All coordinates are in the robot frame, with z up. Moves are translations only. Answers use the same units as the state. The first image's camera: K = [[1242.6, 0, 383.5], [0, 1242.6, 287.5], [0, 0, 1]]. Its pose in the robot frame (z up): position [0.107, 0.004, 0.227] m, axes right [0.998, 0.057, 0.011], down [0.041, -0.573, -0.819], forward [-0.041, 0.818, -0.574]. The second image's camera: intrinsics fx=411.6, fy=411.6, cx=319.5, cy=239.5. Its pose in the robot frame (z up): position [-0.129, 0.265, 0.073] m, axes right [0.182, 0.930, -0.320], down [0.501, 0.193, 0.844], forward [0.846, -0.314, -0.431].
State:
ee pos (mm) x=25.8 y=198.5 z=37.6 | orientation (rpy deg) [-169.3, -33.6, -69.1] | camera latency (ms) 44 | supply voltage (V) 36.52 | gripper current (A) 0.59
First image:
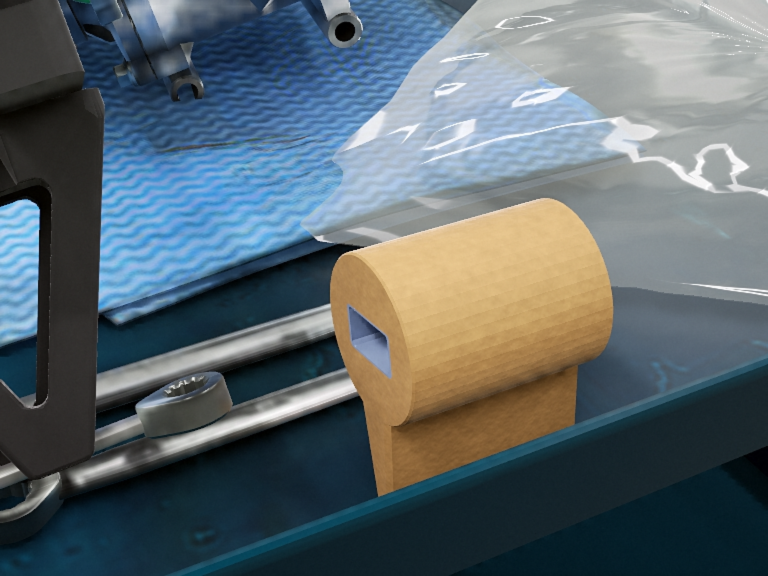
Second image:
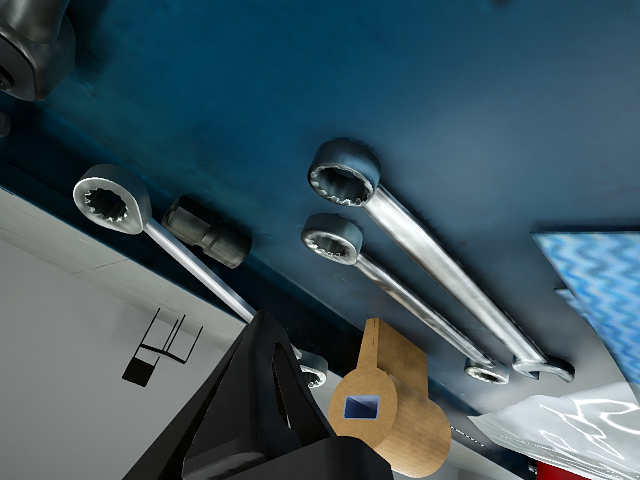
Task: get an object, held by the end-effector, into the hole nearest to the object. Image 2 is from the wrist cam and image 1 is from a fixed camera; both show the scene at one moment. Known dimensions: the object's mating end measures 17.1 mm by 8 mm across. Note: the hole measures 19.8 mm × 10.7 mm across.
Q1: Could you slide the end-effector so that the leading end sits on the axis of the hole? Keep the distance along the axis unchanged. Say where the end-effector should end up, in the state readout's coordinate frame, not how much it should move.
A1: x=26.3 y=197.6 z=39.6
